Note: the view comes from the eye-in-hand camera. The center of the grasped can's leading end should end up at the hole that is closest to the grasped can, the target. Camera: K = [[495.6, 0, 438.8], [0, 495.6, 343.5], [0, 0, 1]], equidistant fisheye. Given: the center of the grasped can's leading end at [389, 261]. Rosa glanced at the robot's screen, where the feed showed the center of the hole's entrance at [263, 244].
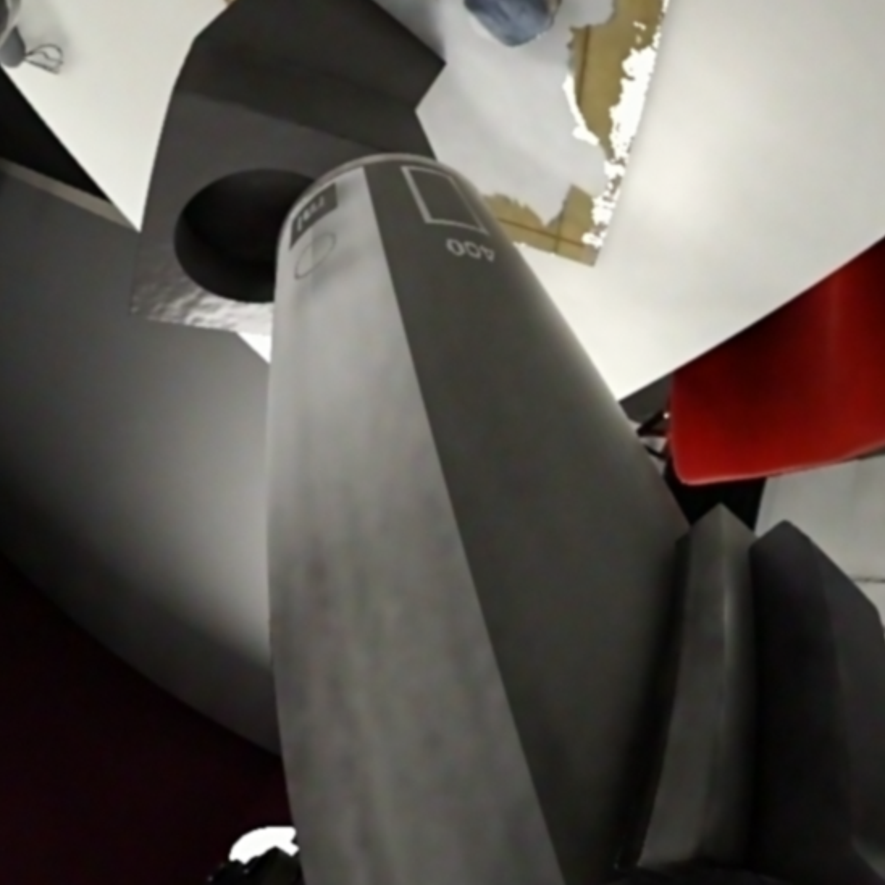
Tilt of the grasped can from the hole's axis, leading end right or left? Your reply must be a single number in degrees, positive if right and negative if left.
3
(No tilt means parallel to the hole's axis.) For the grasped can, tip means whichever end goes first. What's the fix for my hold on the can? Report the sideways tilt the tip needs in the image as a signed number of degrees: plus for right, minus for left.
-3°
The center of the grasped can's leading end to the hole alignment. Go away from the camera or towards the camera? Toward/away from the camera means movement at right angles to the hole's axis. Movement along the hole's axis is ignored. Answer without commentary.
Away
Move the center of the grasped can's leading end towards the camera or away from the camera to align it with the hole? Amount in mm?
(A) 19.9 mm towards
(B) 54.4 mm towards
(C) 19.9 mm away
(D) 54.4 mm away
C
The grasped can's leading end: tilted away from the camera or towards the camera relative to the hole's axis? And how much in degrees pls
Away, 15 degrees
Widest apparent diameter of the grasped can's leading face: 223 px
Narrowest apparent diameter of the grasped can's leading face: 191 px
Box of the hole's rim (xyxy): [173, 168, 353, 303]
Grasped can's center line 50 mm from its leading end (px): [421, 379]
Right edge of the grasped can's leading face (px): [497, 251]
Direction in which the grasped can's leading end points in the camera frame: [-0.21, -0.64, 0.74]
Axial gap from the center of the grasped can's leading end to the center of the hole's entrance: 36.3 mm
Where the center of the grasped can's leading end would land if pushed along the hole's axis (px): [370, 186]
